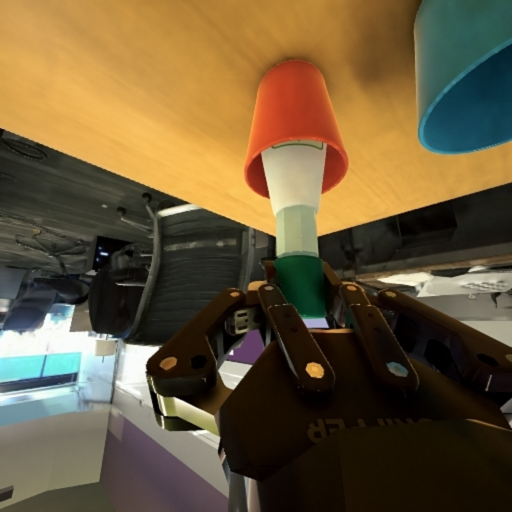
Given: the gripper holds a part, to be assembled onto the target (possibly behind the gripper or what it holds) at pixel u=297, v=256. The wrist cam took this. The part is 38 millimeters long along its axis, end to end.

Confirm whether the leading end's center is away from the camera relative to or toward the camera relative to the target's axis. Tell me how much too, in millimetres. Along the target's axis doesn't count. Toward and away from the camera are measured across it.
Can't tell exactly from this view: somewhere between 8.0 mm toward and 3.0 mm away. I'd look again from closer, or from another side.
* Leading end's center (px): [297, 261]
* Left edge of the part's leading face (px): [273, 262]
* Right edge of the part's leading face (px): [323, 260]
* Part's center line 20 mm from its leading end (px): [298, 290]
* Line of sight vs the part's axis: 74 degrees
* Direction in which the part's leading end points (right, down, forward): [0.03, -0.96, 0.29]
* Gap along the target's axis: 2.8 mm
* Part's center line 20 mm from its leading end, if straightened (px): [299, 290]
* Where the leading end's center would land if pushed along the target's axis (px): [297, 257]
